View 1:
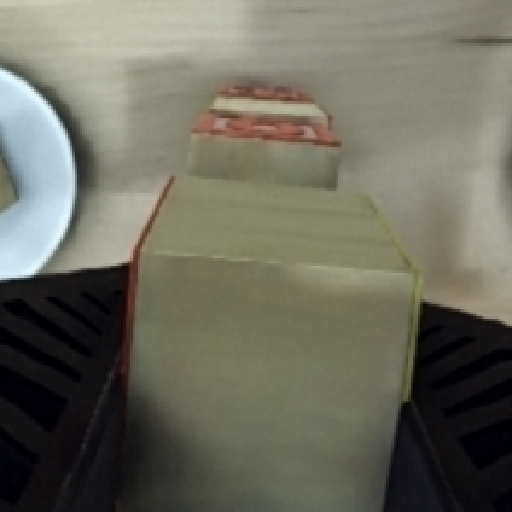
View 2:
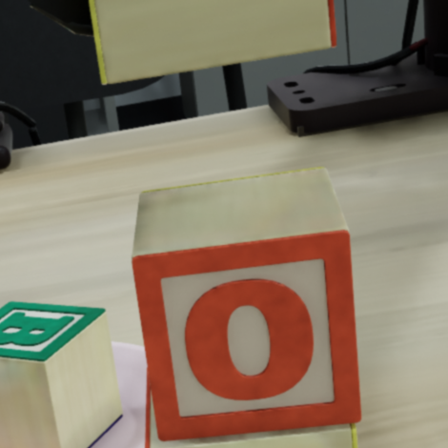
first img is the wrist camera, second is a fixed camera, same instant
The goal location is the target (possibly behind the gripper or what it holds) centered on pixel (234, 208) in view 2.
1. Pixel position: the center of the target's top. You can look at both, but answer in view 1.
(259, 213)
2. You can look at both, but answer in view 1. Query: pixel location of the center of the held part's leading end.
(260, 275)
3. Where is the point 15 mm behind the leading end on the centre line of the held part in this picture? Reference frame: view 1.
(262, 327)
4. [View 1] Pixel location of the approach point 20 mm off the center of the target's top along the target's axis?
(260, 250)
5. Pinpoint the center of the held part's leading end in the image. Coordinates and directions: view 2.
(216, 50)
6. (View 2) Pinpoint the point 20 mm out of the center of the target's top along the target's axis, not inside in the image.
(219, 70)
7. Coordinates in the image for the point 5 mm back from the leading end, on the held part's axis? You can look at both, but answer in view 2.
(211, 13)
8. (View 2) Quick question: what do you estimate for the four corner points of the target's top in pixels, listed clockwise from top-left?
(138, 190), (327, 165), (350, 230), (129, 258)
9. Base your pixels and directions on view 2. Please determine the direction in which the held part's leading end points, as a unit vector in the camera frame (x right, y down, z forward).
[0.18, 0.91, 0.38]
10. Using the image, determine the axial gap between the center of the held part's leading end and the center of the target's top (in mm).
22.2
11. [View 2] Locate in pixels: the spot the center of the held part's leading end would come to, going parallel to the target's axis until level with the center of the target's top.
(232, 202)
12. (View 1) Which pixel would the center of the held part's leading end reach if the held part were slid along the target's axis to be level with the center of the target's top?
(258, 229)
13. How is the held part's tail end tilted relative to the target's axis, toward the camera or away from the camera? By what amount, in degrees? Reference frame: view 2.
3° away
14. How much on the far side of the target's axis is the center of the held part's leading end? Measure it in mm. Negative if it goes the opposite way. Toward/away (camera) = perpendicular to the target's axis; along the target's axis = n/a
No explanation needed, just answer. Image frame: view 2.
3.2
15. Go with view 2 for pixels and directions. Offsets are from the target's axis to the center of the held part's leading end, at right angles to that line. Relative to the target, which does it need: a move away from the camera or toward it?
toward
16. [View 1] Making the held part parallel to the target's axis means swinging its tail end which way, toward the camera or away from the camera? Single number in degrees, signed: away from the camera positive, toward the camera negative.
-3
